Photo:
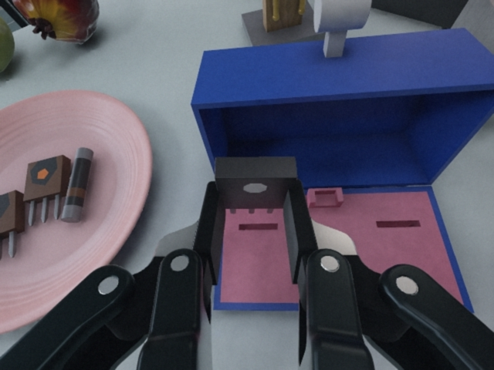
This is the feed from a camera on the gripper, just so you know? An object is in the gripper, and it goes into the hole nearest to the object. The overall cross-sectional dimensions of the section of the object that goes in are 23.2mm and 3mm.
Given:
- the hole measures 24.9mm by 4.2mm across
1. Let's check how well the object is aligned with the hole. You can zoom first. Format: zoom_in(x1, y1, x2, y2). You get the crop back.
zoom_in(190, 130, 310, 250)
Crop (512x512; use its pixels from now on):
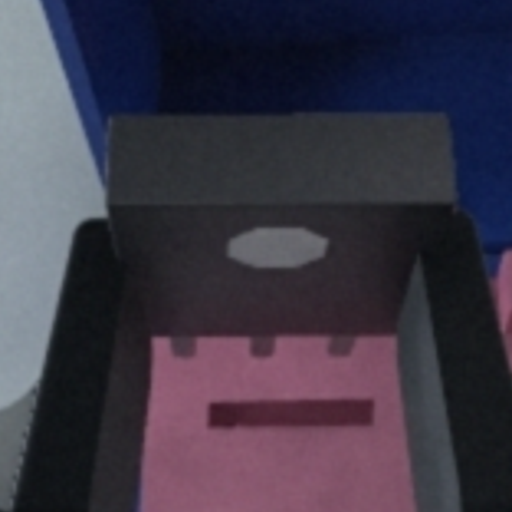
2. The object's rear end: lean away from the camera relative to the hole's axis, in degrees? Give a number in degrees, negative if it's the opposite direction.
-2
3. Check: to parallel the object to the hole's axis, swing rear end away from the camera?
yes
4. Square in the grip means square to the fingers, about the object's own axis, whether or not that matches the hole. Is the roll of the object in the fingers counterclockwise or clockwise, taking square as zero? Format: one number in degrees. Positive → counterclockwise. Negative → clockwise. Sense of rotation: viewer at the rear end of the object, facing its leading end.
+1
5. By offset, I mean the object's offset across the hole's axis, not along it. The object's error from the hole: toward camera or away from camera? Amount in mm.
Away from camera, 2.8 mm.
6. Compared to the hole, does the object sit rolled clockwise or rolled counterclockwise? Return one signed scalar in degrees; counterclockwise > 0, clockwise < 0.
+1
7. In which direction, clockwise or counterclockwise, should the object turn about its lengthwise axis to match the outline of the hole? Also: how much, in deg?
clockwise, 1 degree
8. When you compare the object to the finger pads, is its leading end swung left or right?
left
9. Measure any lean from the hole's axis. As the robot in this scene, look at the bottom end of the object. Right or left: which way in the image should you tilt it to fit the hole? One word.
right
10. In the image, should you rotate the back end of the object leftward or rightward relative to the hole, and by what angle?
Leftward, 6°
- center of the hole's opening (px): [290, 413]
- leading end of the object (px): [260, 354]
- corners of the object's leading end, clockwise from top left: [178, 348], [342, 347], [342, 360], [178, 361]
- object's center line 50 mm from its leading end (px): [278, 179]
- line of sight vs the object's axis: 18 degrees
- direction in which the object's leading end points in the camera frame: [-0.02, 0.41, 0.91]
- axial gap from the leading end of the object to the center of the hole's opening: 20.5 mm
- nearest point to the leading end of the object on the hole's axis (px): [280, 370]
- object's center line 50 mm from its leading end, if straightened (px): [212, 173]
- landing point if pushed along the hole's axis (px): [272, 398]
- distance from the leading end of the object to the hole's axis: 3.5 mm
